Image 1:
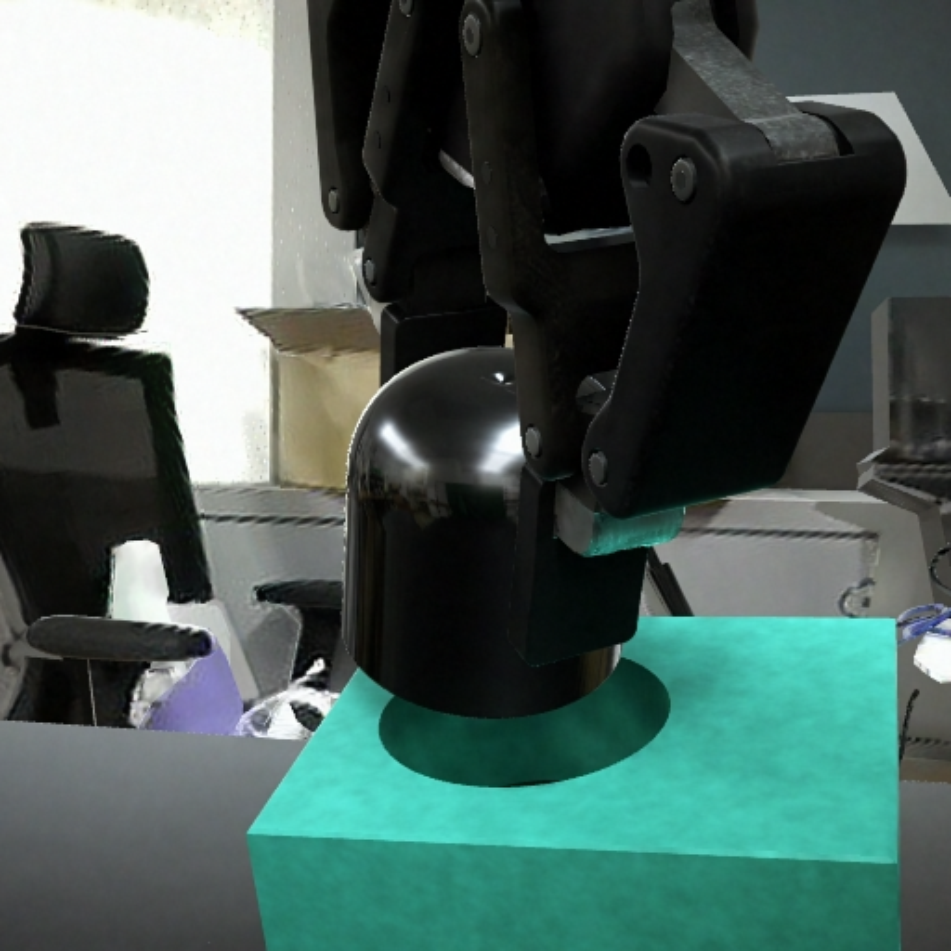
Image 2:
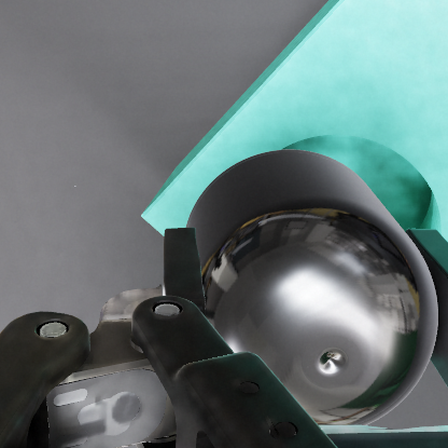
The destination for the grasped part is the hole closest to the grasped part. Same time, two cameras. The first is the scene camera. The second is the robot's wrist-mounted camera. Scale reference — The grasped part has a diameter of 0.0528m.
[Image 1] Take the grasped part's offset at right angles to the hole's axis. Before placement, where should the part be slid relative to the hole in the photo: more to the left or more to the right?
It should be slid more to the right.
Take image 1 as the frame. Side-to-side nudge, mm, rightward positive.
5.8 mm
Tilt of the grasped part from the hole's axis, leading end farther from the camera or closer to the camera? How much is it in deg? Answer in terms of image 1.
farther, 13 degrees
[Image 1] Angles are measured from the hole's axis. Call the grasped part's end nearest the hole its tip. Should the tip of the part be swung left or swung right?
It should be swung right.
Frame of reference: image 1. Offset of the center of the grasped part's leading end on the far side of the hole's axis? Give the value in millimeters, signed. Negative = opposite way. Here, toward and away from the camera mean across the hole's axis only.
11.3
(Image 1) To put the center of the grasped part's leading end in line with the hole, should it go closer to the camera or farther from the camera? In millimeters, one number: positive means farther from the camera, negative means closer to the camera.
-11.3
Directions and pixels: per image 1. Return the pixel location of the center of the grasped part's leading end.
[482, 626]
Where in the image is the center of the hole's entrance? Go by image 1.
[523, 710]
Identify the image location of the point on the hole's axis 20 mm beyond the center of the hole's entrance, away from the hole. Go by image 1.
[512, 611]
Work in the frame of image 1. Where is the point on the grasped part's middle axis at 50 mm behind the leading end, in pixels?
[501, 392]
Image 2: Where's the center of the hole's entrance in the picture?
[336, 228]
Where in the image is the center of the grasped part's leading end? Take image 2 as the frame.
[284, 246]
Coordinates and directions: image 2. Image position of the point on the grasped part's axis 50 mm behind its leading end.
[328, 354]
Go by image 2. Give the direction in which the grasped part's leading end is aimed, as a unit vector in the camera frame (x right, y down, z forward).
[-0.02, -0.27, 0.96]
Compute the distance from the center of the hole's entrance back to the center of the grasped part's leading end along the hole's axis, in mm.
12.6 mm
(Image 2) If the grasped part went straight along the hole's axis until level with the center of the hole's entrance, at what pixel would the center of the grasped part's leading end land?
[289, 226]
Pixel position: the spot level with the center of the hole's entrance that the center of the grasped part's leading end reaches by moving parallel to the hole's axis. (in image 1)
[489, 686]
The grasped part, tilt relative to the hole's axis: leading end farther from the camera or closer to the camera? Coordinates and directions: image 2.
farther
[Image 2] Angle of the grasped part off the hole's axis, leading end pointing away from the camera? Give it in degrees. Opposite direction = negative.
5
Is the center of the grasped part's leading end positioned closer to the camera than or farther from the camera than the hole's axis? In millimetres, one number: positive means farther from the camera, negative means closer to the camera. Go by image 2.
2.0
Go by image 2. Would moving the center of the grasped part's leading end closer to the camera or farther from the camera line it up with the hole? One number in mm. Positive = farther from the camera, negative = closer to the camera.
-2.0
